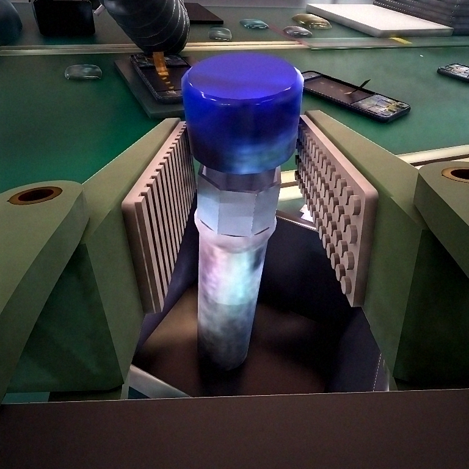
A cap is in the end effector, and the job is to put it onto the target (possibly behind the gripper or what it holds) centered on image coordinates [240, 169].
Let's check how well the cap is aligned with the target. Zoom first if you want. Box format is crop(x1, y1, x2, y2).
crop(110, 0, 330, 220)
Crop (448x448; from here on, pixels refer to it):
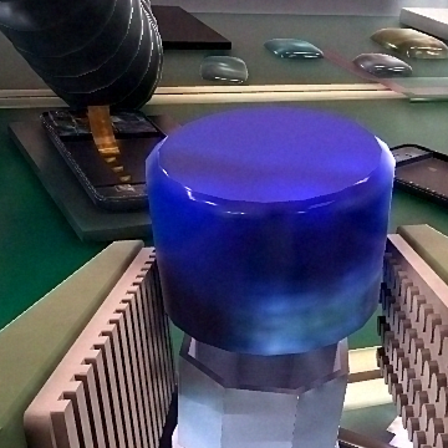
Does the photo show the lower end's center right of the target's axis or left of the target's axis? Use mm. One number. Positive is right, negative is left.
-0.3
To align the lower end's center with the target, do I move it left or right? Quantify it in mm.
right, 0.3 mm
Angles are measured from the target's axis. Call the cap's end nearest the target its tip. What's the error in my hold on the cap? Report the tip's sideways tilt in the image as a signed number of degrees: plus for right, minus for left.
5°
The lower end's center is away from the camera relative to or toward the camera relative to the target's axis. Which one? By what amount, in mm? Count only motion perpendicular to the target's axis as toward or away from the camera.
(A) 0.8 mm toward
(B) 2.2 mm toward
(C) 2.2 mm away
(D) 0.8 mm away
C
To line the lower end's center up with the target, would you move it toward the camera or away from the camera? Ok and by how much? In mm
toward, 2.2 mm
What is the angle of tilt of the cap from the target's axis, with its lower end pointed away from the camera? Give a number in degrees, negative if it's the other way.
6
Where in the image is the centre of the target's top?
(266, 345)
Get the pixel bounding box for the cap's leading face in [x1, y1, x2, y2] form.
[161, 233, 379, 355]
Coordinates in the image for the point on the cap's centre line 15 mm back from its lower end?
(269, 196)
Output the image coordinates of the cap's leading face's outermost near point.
(264, 355)
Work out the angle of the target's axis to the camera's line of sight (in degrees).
60°
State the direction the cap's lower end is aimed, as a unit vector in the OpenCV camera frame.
[0.02, 0.69, 0.73]
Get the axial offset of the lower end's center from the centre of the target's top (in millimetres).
8.9 mm
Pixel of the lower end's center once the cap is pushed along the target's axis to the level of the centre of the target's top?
(265, 338)
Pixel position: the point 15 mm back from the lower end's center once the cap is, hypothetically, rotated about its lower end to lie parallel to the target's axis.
(279, 192)
